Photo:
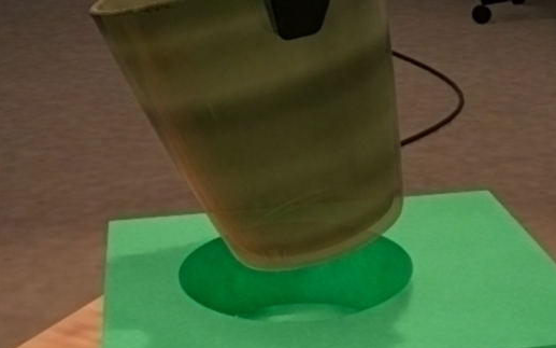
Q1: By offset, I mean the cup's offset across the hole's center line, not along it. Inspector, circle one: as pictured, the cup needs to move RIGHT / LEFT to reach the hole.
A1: Left

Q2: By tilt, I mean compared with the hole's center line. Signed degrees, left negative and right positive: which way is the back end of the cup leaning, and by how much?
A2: -16°

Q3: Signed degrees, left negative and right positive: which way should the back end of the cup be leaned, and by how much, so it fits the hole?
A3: +16°

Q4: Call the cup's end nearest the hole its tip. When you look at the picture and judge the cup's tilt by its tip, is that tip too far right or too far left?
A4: The tip is too far right.

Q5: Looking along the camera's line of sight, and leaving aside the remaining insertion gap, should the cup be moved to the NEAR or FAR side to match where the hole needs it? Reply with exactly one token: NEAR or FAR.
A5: NEAR

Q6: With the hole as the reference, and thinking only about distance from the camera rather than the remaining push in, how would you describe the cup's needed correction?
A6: Closer to the camera
